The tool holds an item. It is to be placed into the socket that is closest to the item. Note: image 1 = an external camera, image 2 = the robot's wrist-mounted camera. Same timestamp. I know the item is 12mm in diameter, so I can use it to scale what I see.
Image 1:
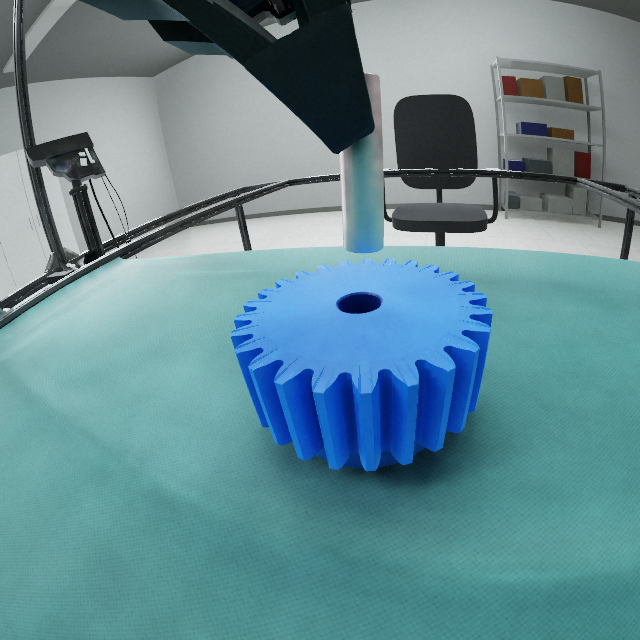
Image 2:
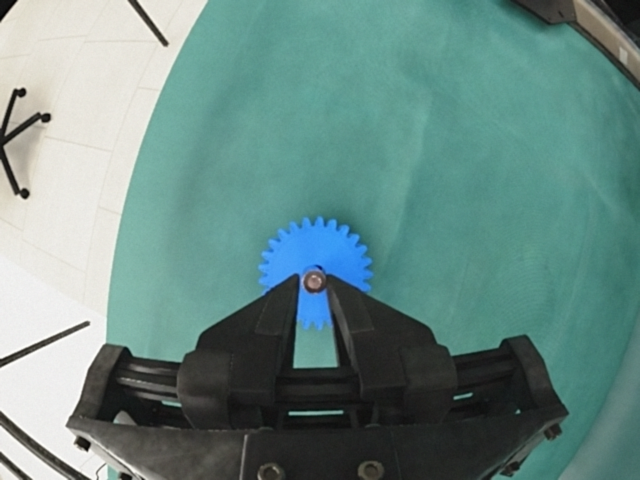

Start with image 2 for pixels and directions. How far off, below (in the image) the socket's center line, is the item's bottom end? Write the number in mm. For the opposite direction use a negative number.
-2.9
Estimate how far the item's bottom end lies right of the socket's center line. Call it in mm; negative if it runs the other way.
-3.2
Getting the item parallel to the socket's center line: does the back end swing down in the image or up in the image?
down
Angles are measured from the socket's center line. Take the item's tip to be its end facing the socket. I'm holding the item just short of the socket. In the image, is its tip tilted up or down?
Down
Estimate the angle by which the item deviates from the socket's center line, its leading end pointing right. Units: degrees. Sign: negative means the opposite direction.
-1
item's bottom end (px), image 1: (363, 247)
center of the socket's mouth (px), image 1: (359, 302)
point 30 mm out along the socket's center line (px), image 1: (349, 205)
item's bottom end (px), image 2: (311, 274)
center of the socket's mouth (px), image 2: (315, 274)
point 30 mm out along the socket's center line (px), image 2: (317, 282)
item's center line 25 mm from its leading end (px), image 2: (312, 277)
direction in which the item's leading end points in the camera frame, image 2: [-0.05, 0.04, 1.00]
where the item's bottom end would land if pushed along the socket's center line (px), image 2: (311, 270)
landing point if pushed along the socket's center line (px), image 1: (368, 296)
